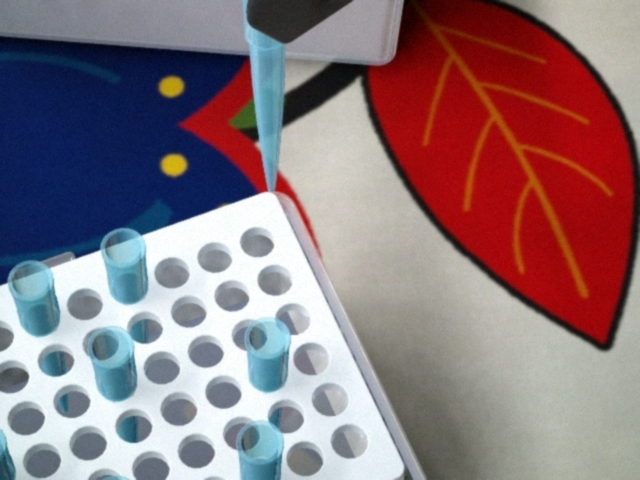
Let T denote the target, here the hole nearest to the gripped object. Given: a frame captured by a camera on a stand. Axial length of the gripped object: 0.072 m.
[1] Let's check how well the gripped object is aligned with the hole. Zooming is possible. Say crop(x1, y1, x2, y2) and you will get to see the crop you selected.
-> crop(170, 110, 390, 330)
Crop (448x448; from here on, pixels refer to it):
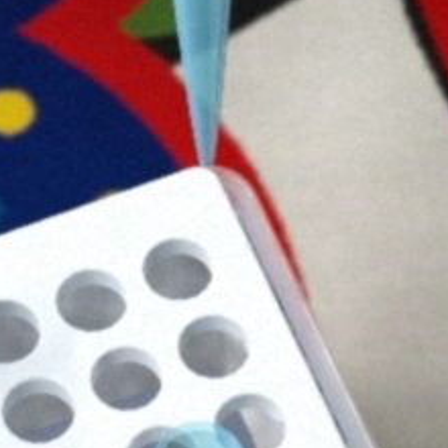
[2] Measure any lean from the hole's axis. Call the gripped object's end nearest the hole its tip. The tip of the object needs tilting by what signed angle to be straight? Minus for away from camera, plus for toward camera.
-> -5.7°
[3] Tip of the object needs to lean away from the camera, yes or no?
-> Yes
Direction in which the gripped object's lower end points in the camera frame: [-0.01, 0.56, 0.83]
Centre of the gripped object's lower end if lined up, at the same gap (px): (177, 169)
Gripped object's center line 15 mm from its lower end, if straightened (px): (207, 90)
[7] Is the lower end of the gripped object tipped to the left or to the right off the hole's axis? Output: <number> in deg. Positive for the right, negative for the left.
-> 1.0
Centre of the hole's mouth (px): (178, 268)
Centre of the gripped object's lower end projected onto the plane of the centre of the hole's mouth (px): (206, 262)
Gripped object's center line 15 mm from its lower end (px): (204, 78)
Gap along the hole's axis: 22.5 mm
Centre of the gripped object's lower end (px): (206, 163)
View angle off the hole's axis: 28.3 deg
